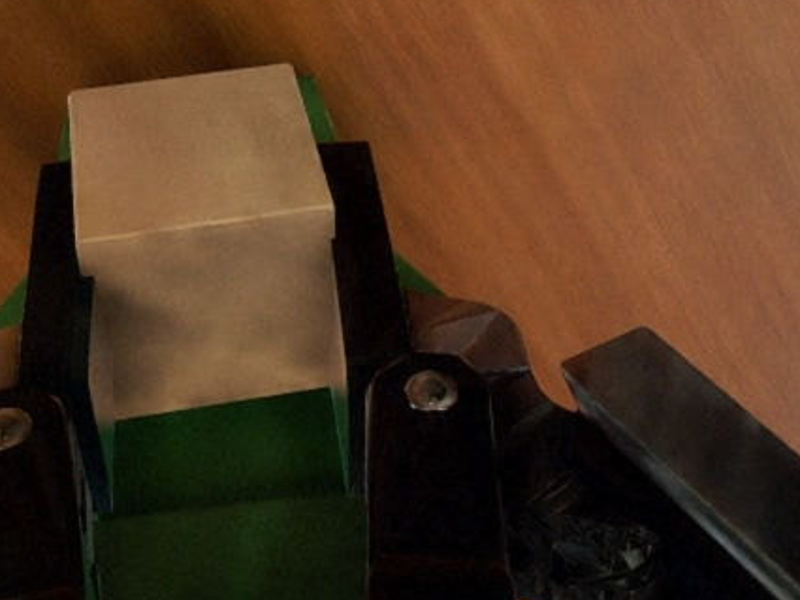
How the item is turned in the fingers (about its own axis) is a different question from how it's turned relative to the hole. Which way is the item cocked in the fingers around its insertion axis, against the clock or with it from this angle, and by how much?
Against the clock, 5°
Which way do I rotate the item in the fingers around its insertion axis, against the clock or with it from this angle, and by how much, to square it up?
With the clock, 5°
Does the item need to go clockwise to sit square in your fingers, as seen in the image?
Yes
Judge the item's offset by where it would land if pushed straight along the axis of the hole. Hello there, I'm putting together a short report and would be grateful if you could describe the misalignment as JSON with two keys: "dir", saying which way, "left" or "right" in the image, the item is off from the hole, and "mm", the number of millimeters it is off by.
{"dir": "right", "mm": 1.0}
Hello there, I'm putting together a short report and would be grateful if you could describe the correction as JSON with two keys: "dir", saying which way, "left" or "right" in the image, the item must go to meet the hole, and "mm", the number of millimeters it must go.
{"dir": "left", "mm": 1.0}
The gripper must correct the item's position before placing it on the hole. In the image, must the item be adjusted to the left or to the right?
To the left
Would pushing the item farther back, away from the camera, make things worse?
Yes
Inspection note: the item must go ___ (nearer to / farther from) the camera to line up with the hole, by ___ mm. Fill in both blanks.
Nearer to, 3.8 mm
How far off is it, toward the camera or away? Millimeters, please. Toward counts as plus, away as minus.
-3.8 mm
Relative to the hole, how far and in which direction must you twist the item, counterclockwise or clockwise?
Twist it 4° clockwise.
